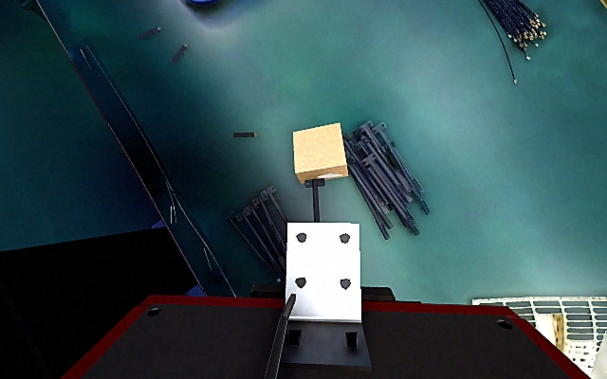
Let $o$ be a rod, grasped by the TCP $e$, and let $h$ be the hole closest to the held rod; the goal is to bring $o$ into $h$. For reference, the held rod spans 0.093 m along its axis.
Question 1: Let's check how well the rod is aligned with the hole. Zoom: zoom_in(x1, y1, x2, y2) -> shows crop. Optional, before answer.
zoom_in(260, 150, 360, 250)
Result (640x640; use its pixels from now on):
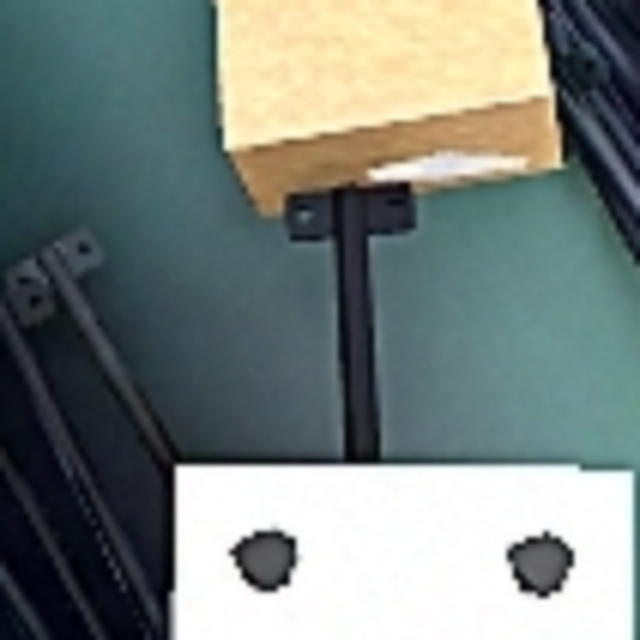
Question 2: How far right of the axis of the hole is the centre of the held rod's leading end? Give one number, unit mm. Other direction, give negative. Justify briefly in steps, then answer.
Leading end at (348, 188), hole at (445, 166)
Gap along the axis ≈ 3.4 mm
Pushed straight in, it lands at (346, 167)
Its miss has a component of 98.7 px left
Scale that way ≈ 7.02 px/mm
Offset = 98.7 / 7.02 = 14.1 mm
So: -14.1
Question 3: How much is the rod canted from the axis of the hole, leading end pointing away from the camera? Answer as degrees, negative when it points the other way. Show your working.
Leading end at (348, 188)
30 mm back along its center line: (358, 382)
If it were straight, that would be at (366, 383)
The difference has a component of 1.9 px towards the camera
At about 2.94 px/mm, that's 1.9 / 2.94 = 0.6 mm
Its tail end leans asin(0.6 / 30) = 1° that way, so its leading end points away from the camera
So: +1
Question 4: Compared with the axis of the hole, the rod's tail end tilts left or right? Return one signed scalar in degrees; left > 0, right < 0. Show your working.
Leading end at (348, 188)
30 mm back along its center line: (358, 382)
If it were straight, that would be at (366, 383)
The difference has a component of 7.0 px left
At about 7.55 px/mm, that's 7.0 / 7.55 = 0.9 mm
Its tail end leans asin(0.9 / 30) = 2° that way, so its leading end points right
So: +2
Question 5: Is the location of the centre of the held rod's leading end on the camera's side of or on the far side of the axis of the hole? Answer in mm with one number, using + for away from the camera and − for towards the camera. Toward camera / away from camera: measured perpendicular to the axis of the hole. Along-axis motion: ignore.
-2.6
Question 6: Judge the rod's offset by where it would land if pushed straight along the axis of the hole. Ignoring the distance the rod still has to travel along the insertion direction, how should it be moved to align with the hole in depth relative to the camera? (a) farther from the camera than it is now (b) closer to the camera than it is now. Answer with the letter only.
a
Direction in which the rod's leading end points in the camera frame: [-0.02, -0.88, 0.48]
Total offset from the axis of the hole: 14.3 mm
